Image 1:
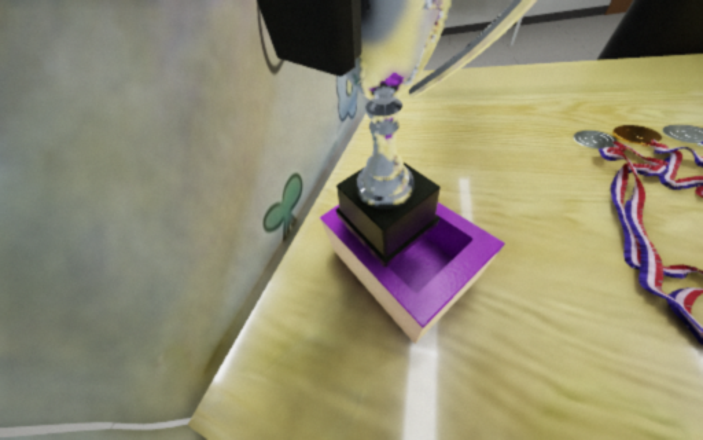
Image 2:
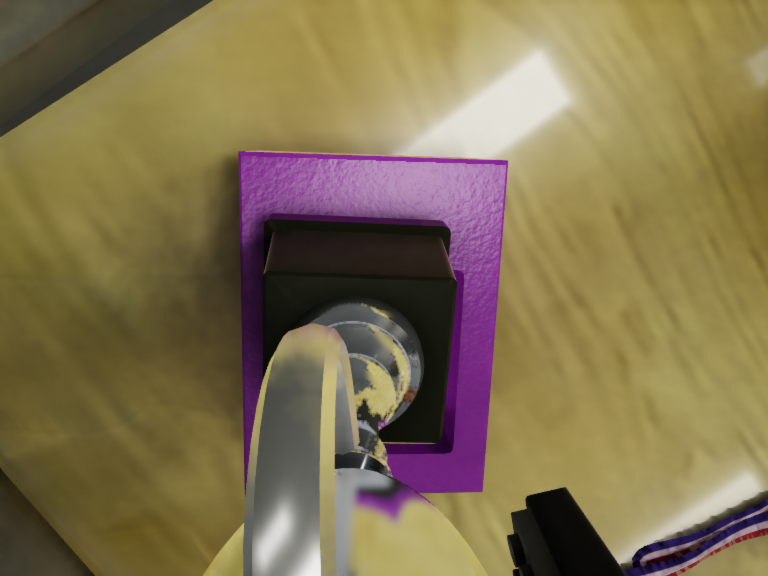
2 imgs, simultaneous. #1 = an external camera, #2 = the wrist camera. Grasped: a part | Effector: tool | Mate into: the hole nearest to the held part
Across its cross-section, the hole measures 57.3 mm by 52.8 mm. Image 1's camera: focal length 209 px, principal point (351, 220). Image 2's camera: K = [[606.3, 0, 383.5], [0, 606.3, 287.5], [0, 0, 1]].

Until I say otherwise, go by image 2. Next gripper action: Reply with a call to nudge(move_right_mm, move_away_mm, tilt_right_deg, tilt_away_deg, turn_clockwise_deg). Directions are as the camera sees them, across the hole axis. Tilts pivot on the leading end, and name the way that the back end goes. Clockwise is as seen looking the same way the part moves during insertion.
nudge(1.7, 19.0, 2, -5, -1)
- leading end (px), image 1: (385, 219)
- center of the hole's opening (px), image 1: (410, 235)
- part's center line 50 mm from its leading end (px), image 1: (387, 164)
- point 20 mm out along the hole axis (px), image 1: (412, 217)
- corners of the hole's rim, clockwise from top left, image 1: (353, 233), (405, 194), (474, 239), (416, 294)
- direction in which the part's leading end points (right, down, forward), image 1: [0.11, 0.55, 0.83]
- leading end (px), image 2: (353, 309)
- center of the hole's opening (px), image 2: (369, 364)
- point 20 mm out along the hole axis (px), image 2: (374, 391)
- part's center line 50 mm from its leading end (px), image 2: (359, 396)
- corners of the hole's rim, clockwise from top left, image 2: (277, 267), (464, 270), (452, 453), (278, 455)
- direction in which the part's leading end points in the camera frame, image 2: [-0.07, -0.31, 0.95]
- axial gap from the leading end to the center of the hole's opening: 5.4 mm
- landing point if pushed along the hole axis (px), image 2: (353, 304)
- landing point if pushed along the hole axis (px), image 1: (385, 224)
